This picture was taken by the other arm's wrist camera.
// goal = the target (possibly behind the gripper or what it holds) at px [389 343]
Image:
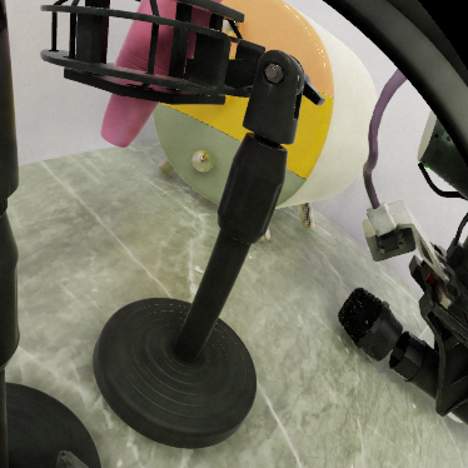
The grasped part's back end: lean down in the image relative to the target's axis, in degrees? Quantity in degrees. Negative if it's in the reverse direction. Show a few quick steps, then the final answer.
Leading end at [398, 349]
30 mm back along its center line: [421, 365]
If it were straight, that would be at [419, 372]
The difference has a component of 6.8 px up in the image
At about 1.08 px/mm, that's 6.8 / 1.08 = 6.3 mm
Its back end leans asin(6.3 / 30) = 12° that way, so its leading end points down in the image
Final answer: -12

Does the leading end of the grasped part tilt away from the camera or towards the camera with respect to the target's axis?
Towards
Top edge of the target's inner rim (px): [402, 326]
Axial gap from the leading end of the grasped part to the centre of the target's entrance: 9.9 mm
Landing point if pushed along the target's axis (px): [391, 342]
